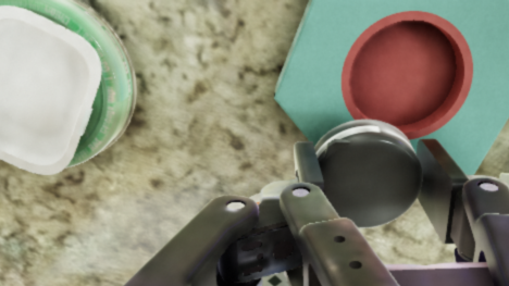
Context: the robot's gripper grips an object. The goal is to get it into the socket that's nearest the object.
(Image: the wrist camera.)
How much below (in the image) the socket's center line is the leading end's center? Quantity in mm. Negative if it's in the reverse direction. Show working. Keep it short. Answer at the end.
Leading end at (360, 165), socket at (406, 79)
Gap along the axis ≈ 9.2 mm
Pushed straight in, it lands at (357, 156)
Its miss has a component of 78.0 px down in the image
Scale that way ≈ 2.48 px/mm
Offset = 78.0 / 2.48 = 31.5 mm
Answer: 31.5

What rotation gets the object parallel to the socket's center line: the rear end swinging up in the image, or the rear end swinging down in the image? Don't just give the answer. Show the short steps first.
Leading end at (360, 165)
10 mm back along its center line: (365, 180)
If it were straight, that would be at (365, 176)
The difference has a component of 3.8 px down in the image
At about 2.51 px/mm, that's 3.8 / 2.51 = 1.5 mm
Its rear end leans asin(1.5 / 10) = 9° that way, so its leading end points up in the image
Answer: Up
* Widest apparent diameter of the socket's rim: 119 px
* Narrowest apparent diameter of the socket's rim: 107 px
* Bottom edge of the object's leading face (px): (356, 207)
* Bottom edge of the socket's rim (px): (400, 132)
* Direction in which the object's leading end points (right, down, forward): [0.01, -0.51, 0.86]
